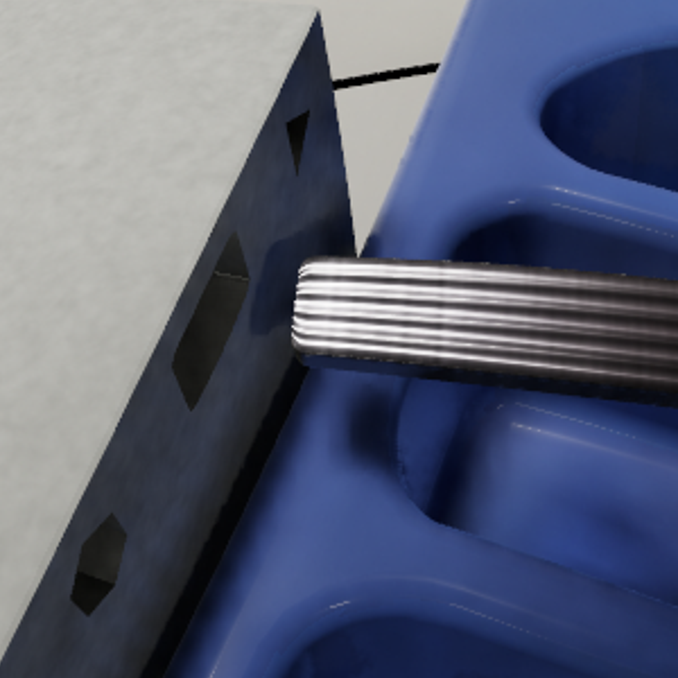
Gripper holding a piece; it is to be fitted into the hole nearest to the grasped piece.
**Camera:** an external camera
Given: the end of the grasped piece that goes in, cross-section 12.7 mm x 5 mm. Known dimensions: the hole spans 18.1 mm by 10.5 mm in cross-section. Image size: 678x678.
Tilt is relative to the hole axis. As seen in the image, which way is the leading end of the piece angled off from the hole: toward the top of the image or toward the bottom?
bottom

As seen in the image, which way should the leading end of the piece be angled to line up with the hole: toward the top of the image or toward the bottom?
top

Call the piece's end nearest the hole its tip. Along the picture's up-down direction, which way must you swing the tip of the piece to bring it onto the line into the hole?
Upward

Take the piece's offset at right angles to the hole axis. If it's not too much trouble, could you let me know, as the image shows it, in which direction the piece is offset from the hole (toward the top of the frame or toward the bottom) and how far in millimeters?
Toward the top of the frame, 3.0 mm

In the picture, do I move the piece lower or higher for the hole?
Move it lower in the picture.

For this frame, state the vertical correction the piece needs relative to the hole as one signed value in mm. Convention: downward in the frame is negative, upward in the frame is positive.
-3.0 mm

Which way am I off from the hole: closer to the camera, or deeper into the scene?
Deeper into the scene.

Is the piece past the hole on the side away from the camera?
Yes

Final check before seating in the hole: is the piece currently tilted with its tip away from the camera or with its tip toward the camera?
It is tilted with its tip 4° toward the camera.
